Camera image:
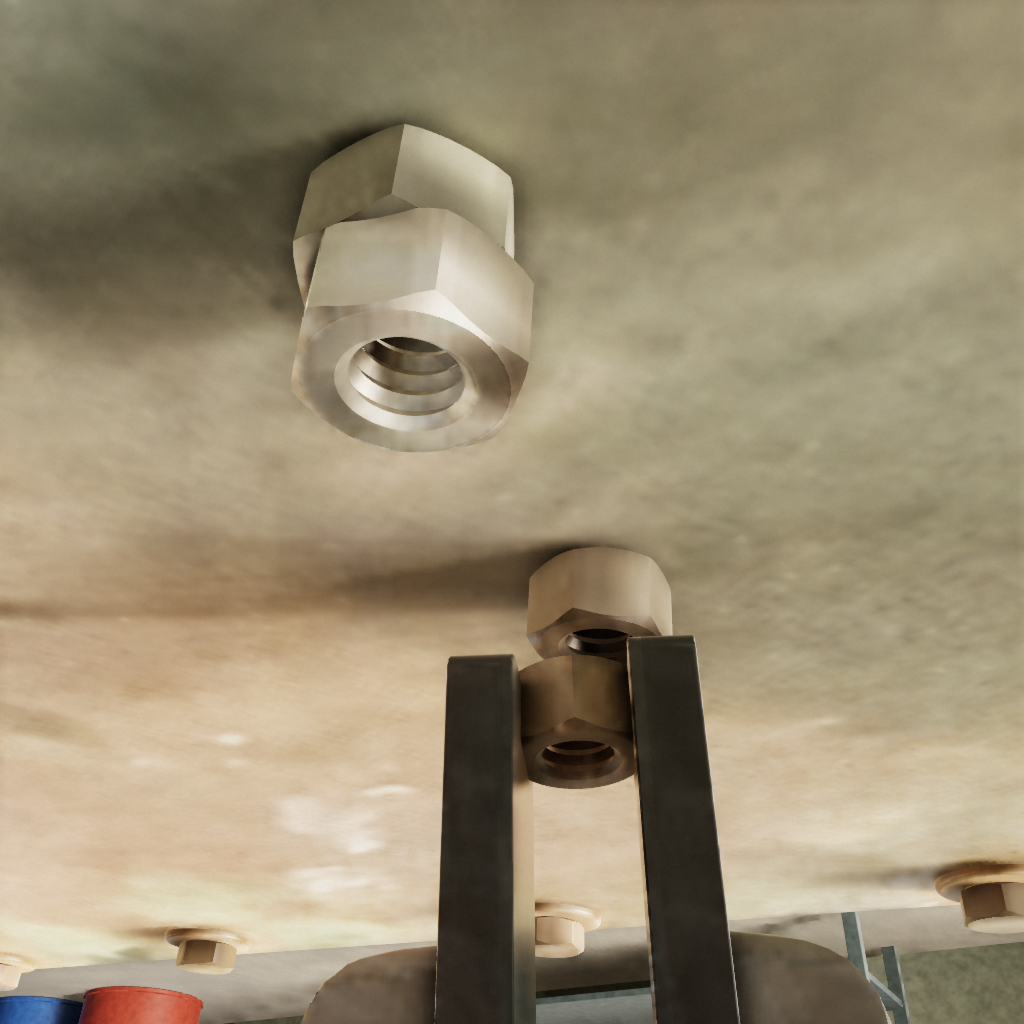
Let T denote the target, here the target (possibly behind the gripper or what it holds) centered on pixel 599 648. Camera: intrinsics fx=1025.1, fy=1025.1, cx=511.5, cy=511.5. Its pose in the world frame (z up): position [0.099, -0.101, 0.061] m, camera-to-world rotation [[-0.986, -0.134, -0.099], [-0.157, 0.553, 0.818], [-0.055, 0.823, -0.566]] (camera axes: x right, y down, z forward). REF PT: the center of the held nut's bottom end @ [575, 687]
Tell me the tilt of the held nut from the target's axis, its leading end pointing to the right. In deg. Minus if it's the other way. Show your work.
Leading end at [575, 687]
10 mm back along its center line: [579, 772]
If it were straight, that would be at [573, 775]
The difference has a component of 5.8 px to the right
At about 9.56 px/mm, that's 5.8 / 9.56 = 0.6 mm
Its tail end leans asin(0.6 / 10) = 3° that way, so its leading end points to the left
So: -3
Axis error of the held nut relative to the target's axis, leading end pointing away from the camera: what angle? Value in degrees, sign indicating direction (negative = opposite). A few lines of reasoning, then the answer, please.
Leading end at [575, 687]
10 mm back along its center line: [579, 772]
If it were straight, that would be at [573, 775]
The difference has a component of 3.0 px nearer to the camera
At about 3.42 px/mm, that's 3.0 / 3.42 = 0.9 mm
Its tail end leans asin(0.9 / 10) = 5° that way, so its leading end points further from the camera
So: 5
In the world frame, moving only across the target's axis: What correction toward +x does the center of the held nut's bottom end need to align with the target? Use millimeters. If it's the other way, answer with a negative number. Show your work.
Move to the right ≈ 2.6 mm, along [-0.98, -0.21, 0.00]
Move further from the camera ≈ -3.5 mm, along [-0.21, 0.98, 0.00]
x: 2.6 × -0.98 + -3.5 × -0.21 = -1.8 mm
So: -1.8
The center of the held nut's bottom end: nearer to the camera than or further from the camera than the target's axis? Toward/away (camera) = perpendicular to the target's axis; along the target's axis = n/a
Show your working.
Leading end at [575, 687], target at [599, 648]
Gap along the axis ≈ 3.1 mm
Pushed straight on, it lands at [575, 662]
Its miss has a component of 14.1 px further from the camera
Scale that way ≈ 4.09 px/mm
Offset = 14.1 / 4.09 = 3.4 mm
So: Further
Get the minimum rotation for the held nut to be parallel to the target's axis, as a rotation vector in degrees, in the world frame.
[-6, 2, 0]
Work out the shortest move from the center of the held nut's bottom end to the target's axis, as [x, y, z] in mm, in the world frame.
[-1.8, -3.9, 0.0]
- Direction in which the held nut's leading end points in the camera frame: [0.00, -0.77, 0.64]
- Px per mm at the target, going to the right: 9.2
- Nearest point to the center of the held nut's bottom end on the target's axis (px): [599, 674]
